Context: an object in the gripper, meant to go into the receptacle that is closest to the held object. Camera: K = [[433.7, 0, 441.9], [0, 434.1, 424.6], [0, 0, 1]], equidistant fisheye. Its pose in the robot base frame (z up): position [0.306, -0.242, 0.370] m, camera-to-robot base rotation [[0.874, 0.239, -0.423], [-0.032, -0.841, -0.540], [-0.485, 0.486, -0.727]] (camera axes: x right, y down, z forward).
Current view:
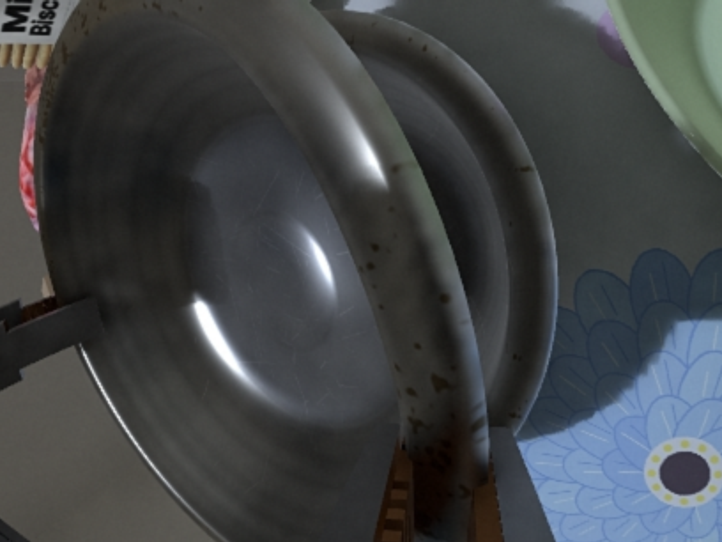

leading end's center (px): (281, 283)
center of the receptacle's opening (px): (285, 283)
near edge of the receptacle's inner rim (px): (506, 219)
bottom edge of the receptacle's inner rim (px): (360, 483)
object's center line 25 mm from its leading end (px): (221, 314)
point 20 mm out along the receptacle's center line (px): (240, 300)
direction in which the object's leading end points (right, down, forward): [0.48, -0.55, 0.68]
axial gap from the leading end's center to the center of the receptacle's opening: 7.8 mm
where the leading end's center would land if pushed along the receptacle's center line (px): (298, 277)
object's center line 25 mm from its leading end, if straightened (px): (219, 308)

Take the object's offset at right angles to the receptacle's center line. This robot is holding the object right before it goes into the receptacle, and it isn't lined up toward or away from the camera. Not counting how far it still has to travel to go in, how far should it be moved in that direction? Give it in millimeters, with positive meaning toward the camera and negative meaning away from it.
-8.0 mm

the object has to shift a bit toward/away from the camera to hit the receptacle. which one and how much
away, 8.0 mm

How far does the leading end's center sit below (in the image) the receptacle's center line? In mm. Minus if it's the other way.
-0.3

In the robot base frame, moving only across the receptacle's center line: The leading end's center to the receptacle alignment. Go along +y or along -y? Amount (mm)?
2.3 mm -y

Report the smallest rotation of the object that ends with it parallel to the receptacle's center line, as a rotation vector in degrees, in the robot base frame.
[-5, 0, 0]

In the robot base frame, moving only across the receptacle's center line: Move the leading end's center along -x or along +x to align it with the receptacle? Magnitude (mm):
7.6 mm -x

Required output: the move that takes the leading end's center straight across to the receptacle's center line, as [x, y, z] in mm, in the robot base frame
[-7.6, -2.3, 0.0]

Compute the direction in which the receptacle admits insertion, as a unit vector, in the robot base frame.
[0.00, 0.00, -1.00]

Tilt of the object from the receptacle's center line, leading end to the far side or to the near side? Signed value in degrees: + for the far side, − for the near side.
-1
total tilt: 5°
